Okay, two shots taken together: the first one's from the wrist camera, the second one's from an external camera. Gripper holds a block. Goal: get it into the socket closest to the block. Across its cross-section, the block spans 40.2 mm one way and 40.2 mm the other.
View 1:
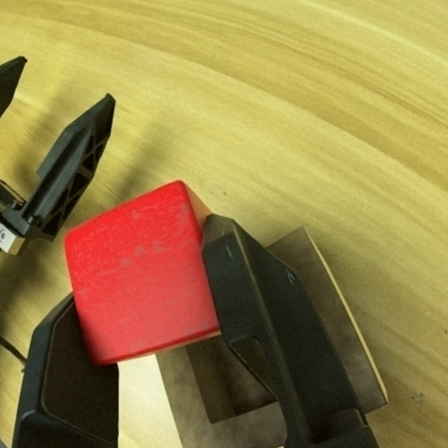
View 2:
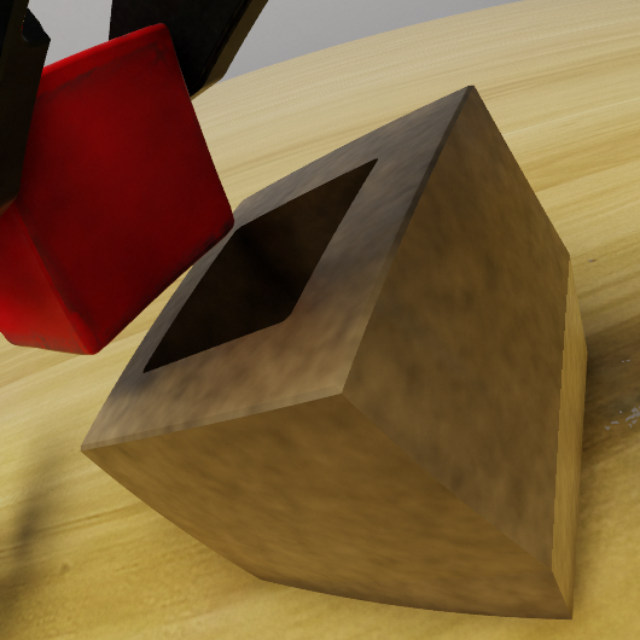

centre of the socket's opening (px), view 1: [241, 353]
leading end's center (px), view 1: [184, 287]
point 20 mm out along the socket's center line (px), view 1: [215, 350]
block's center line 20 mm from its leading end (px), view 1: [163, 282]
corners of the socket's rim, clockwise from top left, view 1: [178, 324], [271, 276], [317, 384], [210, 424]
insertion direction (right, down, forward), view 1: [0.50, 0.33, 0.80]
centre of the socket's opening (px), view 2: [255, 262]
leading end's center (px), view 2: [116, 288]
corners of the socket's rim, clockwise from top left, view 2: [236, 228], [380, 156], [288, 319], [140, 374]
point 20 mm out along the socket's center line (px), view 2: [183, 171]
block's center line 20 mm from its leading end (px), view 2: [70, 190]
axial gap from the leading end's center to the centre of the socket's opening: 11.1 mm
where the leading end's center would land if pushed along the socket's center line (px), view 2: [154, 330]
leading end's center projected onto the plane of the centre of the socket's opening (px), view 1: [199, 293]
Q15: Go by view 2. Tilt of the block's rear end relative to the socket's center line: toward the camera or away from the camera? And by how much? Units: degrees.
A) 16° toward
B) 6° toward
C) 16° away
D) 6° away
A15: B
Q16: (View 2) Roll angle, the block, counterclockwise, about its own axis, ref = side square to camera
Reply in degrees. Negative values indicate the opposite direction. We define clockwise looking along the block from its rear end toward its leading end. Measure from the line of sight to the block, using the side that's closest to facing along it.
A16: 28
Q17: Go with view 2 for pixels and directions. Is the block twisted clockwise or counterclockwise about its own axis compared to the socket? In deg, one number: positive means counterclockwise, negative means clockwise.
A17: -6
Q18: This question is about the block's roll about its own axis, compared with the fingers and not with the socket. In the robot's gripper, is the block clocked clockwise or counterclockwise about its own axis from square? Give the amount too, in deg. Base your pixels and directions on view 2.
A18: 5° clockwise
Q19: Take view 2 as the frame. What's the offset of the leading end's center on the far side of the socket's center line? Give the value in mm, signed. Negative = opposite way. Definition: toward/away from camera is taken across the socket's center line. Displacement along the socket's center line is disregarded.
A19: 18.4
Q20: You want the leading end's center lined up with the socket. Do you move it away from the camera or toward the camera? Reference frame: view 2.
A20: toward
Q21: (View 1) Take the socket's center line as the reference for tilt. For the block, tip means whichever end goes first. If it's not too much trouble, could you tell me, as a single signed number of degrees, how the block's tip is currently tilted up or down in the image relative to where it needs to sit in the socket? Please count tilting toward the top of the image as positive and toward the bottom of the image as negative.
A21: +5°
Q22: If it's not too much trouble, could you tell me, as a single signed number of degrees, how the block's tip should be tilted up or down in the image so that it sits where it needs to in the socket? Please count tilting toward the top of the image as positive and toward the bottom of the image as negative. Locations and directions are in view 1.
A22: -5°
